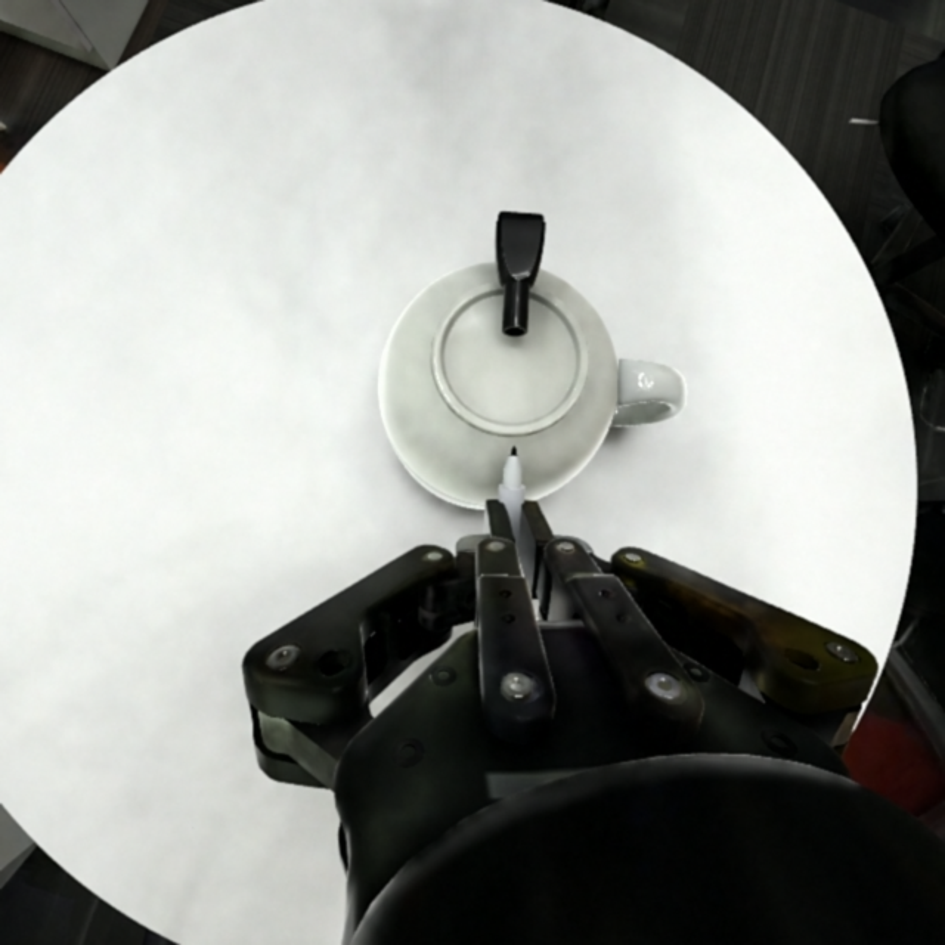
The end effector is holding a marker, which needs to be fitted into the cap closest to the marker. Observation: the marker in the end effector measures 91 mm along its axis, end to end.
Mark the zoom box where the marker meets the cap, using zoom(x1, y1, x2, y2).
zoom(400, 270, 660, 530)
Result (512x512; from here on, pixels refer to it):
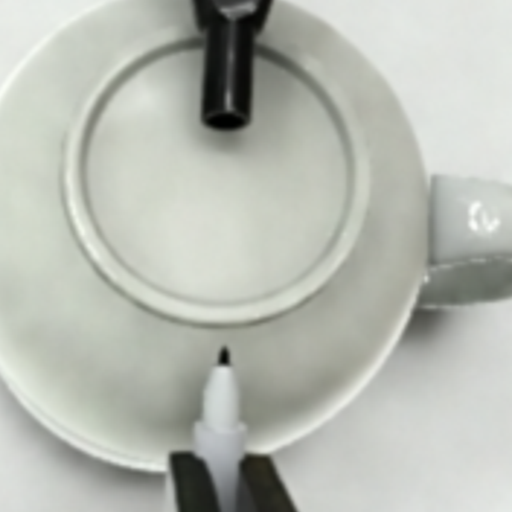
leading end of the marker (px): (224, 344)
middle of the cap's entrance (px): (225, 121)
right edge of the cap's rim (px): (244, 121)
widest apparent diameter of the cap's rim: 38 px
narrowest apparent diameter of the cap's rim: 16 px
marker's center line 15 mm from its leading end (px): (220, 420)
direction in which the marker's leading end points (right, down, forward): [0.03, -0.97, -0.23]
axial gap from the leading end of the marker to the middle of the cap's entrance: 44 mm
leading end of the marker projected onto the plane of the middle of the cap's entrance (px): (235, 122)
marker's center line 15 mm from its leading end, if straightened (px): (220, 422)
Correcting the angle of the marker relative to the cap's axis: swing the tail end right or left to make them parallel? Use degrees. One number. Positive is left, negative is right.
0
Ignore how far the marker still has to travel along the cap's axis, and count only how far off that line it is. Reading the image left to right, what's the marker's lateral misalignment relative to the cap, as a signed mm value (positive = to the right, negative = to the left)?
+2 mm
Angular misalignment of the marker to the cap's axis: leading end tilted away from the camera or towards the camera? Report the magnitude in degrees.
19 degrees towards
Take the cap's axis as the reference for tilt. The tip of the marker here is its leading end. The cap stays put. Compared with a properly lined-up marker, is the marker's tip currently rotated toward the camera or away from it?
The tip is rotated 19° toward the camera.
